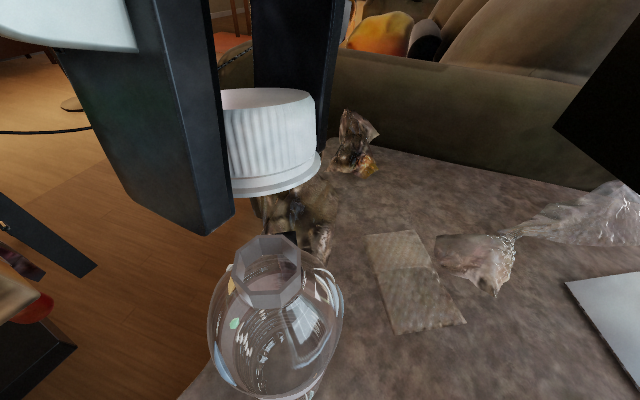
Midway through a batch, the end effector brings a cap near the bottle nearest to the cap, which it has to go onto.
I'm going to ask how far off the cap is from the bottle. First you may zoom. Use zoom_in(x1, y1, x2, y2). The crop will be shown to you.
zoom_in(70, 0, 410, 340)
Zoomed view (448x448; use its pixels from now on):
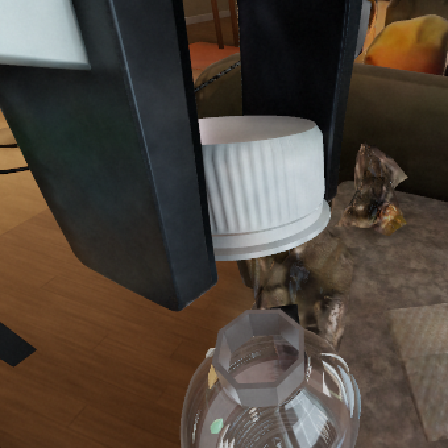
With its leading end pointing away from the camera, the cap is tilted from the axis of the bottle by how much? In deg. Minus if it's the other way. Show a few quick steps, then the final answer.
If it were straight, the cap would be seen about 53° from end-on
It's seen about 67° from end-on
Its tail end leans 67 - 53 = 14° further from the camera, so its leading end points nearer to the camera
Final answer: -14
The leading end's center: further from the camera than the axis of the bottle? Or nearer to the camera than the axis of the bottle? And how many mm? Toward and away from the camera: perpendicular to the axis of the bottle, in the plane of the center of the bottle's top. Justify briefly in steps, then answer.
Leading end at (247,218), bottle at (260,345)
Gap along the axis ≈ 37.4 mm
Pushed straight on, it lands at (265,329)
Its miss has a component of 14.3 px further from the camera
Scale that way ≈ 3.24 px/mm
Offset = 14.3 / 3.24 = 4.4 mm
Final answer: 4.4 mm further
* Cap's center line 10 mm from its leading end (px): (237,163)
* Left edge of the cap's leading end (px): (157,230)
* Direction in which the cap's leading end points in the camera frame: [0.02, 0.84, 0.54]
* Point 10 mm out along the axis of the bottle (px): (255,323)
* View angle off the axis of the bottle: 31°
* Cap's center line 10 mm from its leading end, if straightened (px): (239,168)
